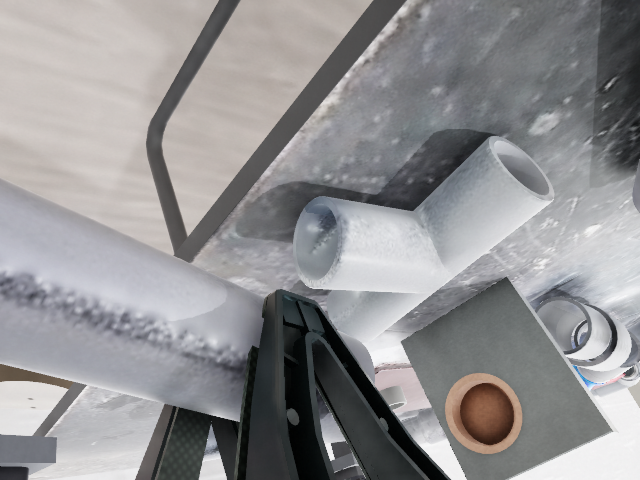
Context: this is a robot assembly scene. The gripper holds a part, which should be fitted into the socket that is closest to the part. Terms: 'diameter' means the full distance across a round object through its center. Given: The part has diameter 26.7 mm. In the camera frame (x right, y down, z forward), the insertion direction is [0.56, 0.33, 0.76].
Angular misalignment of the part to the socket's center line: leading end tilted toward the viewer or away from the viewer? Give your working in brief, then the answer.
If it were straight, the part would be seen about 33° from end-on
It's seen about 45° from end-on
Its back end leans 45 - 33 = 12° away from the viewer, so its leading end points toward the viewer
=> toward

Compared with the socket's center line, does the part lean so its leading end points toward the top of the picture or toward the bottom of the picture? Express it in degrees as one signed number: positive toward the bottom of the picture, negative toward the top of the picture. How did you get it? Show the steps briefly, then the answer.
Leading end at (335, 387)
50 mm back along its center line: (160, 326)
If it were straight, that would be at (183, 362)
The difference has a component of 32.9 px toward the top of the picture
At about 5.6 px/mm, that's 32.9 / 5.6 = 5.9 mm
Its back end leans asin(5.9 / 50) = 7° that way, so its leading end points toward the bottom of the picture
=> +7

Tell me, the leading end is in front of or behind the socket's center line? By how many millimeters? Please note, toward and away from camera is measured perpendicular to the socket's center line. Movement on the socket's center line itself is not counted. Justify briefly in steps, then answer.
Leading end at (335, 387), socket at (482, 412)
Gap along the axis ≈ 127.0 mm
Pushed straight in, it lands at (481, 411)
Its miss has a component of 0.5 px away from the viewer
Scale that way ≈ 2.23 px/mm
Offset = 0.5 / 2.23 = 0.2 mm
=> 0.2 mm behind

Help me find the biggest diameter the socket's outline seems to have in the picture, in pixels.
67

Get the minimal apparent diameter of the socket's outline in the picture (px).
60

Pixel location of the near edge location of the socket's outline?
(514, 417)

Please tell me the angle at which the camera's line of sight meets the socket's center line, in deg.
16
